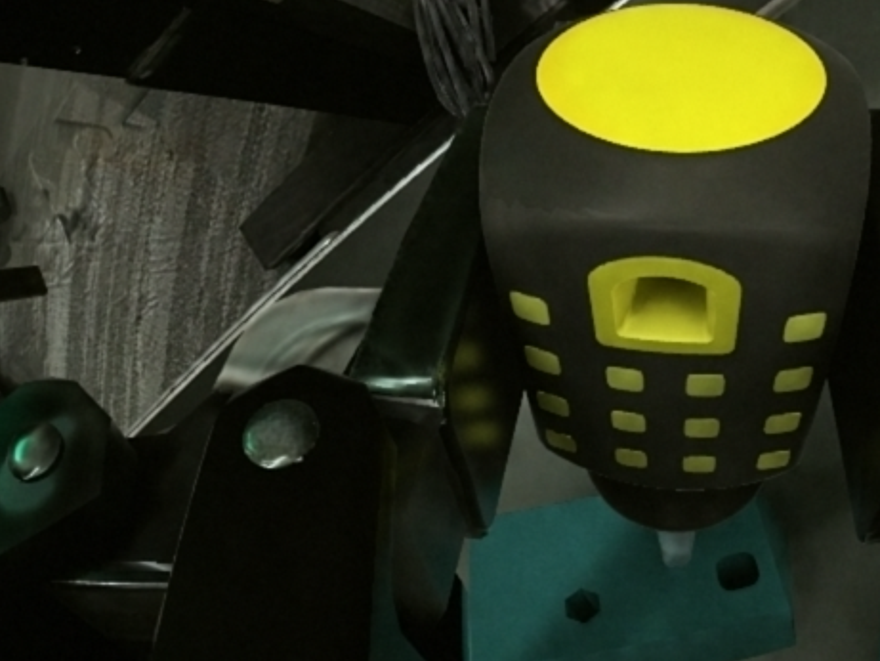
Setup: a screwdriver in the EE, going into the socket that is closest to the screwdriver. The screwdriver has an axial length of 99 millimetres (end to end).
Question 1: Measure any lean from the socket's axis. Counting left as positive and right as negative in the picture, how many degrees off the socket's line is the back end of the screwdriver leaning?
-8°
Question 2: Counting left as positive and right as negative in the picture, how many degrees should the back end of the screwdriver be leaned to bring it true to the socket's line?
8°
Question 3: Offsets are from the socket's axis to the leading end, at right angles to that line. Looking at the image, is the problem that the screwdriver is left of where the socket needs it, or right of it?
It's left of it.
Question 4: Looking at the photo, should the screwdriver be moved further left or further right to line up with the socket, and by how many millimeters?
Further right, 10 mm
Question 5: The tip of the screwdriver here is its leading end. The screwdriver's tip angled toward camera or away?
away
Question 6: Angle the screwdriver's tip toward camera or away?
toward
